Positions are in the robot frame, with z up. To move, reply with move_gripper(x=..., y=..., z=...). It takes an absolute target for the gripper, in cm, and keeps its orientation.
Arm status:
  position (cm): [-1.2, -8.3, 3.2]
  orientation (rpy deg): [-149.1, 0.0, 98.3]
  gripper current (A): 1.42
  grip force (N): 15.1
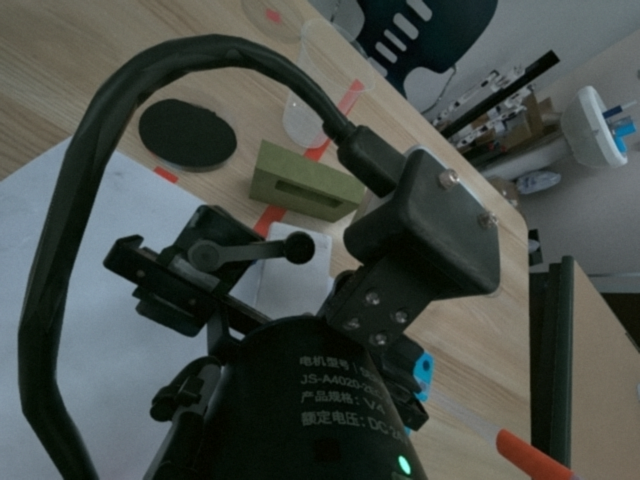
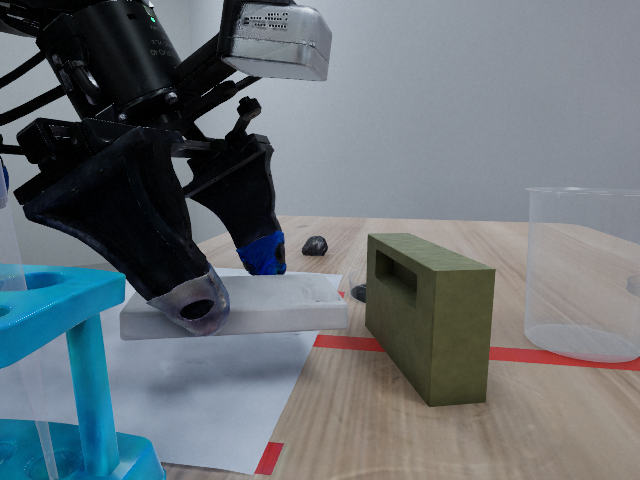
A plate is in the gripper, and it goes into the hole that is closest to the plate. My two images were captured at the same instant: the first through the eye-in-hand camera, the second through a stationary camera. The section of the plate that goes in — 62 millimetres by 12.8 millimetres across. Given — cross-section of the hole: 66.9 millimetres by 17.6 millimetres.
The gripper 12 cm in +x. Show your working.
Now at [-1.2, -8.3, 3.2]
Move by [12.0, 0.0, 0.0]
x: -1.2 + 12.0 = 10.8
y: -8.3 + 0.0 = -8.3
z: 3.2 + 0.0 = 3.2
So: move_gripper(x=10.8, y=-8.3, z=3.2)
